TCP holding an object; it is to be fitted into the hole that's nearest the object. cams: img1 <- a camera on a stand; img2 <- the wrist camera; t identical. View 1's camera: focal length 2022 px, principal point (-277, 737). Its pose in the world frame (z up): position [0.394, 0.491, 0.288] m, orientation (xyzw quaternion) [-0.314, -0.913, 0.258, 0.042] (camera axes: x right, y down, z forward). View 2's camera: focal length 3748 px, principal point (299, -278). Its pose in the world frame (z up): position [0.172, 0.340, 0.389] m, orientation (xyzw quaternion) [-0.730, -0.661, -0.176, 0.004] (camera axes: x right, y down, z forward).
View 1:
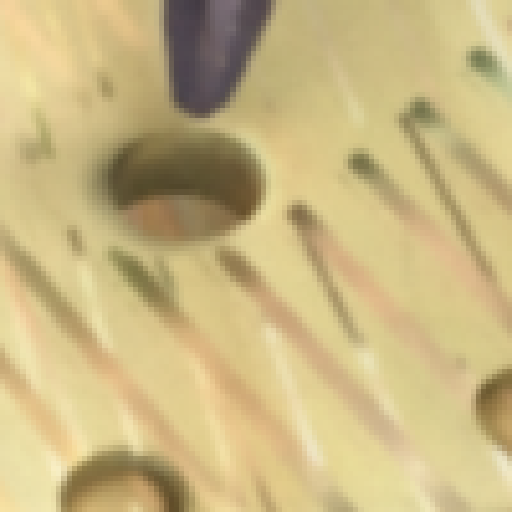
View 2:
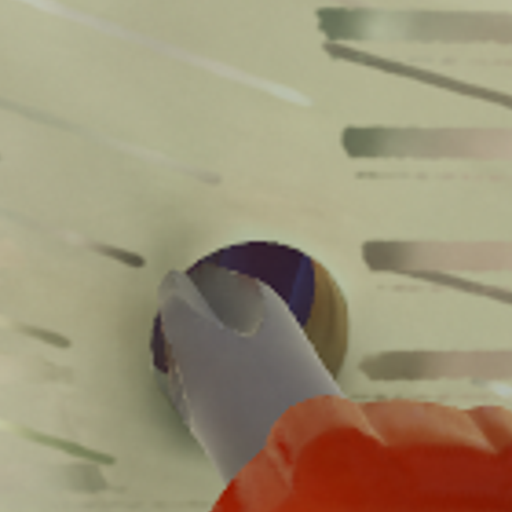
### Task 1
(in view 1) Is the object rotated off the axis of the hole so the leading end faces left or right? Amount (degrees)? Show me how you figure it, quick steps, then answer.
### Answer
Leading end at (199, 105)
10 mm back along its center line: (214, 17)
If it were straight, that would be at (211, 22)
The difference has a component of 2.2 px right
At about 11.05 px/mm, that's 2.2 / 11.05 = 0.2 mm
Its back end leans asin(0.2 / 10) = 1° that way, so its leading end points left
Answer: left, 1 deg
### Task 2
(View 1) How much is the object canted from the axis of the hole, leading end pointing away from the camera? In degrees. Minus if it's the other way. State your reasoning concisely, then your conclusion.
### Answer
Leading end at (199, 105)
10 mm back along its center line: (214, 17)
If it were straight, that would be at (211, 22)
The difference has a component of 5.6 px away from the camera
At about 7.54 px/mm, that's 5.6 / 7.54 = 0.7 mm
Its back end leans asin(0.7 / 10) = 4° that way, so its leading end points towards the camera
Answer: -4
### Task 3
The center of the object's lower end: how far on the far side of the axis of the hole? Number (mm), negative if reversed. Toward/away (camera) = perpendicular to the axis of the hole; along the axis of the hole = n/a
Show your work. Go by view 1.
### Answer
View 1: leading end at (199, 105), hole at (187, 181)
View 2: leading end at (190, 293), hole at (250, 339)
Let g be the gap along the axis, d the offset away from view 1's camera, and s the offset to the right in view 1
s ≈ 0.0 mm
In view 1 it looks 7.1 mm out along the axis: 0.71 g + 0.7 d = 7.1
In view 2 it looks -5.0 mm out along the axis: 0.45 g - 0.87 d - 0.22 s = -5.0
Solving: g = 2.9 mm, d = 7.2 mm
Answer: 7.2
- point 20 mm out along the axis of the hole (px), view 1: (213, 13)
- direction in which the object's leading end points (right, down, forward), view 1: [0.05, 0.56, 0.83]
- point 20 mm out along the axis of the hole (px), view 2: (324, 451)
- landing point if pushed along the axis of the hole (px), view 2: (181, 279)
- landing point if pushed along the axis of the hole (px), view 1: (195, 127)
